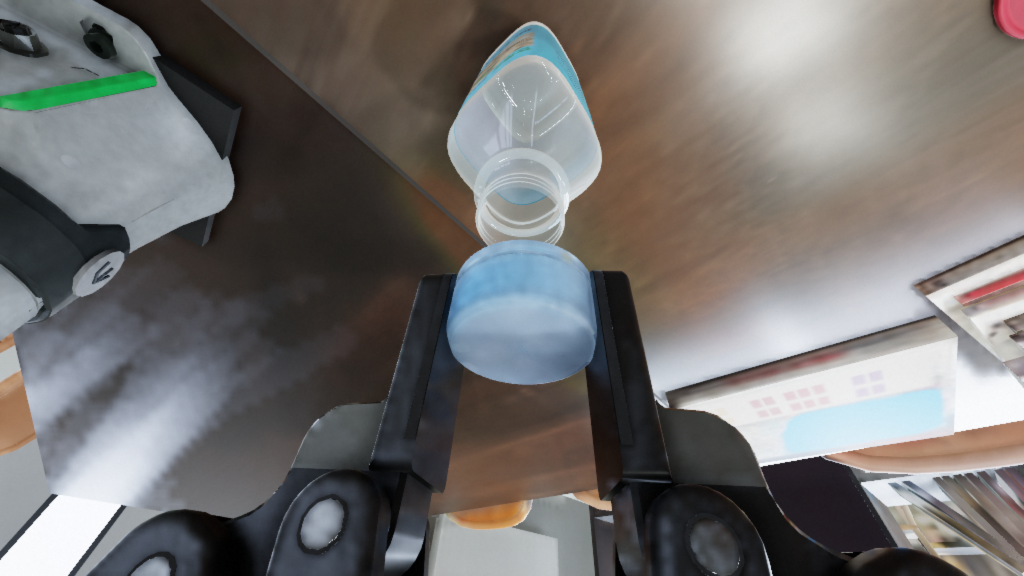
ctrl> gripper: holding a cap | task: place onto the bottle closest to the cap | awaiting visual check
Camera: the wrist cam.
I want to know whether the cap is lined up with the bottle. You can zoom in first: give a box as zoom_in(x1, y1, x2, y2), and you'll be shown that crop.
zoom_in(380, 100, 680, 400)
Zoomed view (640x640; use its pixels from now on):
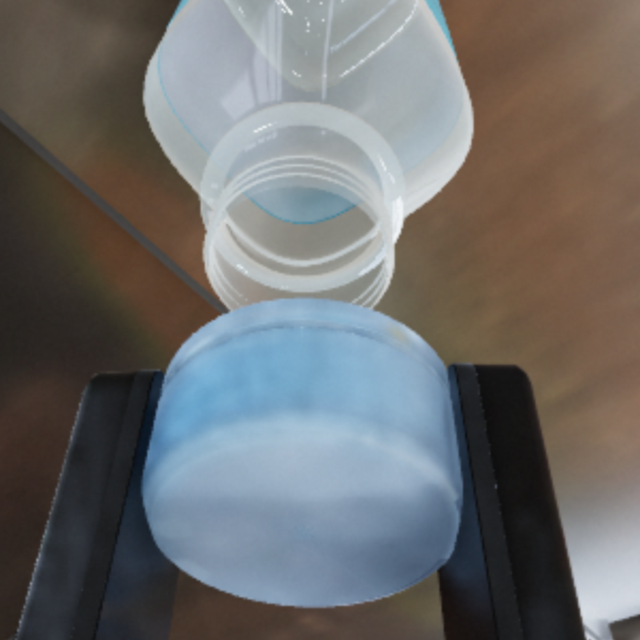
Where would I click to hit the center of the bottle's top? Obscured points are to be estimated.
(298, 266)
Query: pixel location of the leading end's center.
(307, 409)
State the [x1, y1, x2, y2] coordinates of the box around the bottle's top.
[204, 179, 394, 339]
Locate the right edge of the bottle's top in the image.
(394, 272)
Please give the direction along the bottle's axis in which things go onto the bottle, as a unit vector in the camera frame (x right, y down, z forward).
[0.06, -0.71, 0.70]
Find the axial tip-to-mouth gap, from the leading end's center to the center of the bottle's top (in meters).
0.0303 m
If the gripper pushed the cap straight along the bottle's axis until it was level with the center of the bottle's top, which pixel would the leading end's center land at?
(314, 251)
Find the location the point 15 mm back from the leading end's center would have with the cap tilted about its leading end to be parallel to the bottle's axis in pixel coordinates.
(301, 526)
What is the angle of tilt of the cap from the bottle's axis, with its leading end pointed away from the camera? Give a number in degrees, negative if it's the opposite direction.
-1
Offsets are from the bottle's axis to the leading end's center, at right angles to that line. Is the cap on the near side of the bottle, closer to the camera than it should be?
Yes
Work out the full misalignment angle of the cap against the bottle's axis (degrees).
1 degree
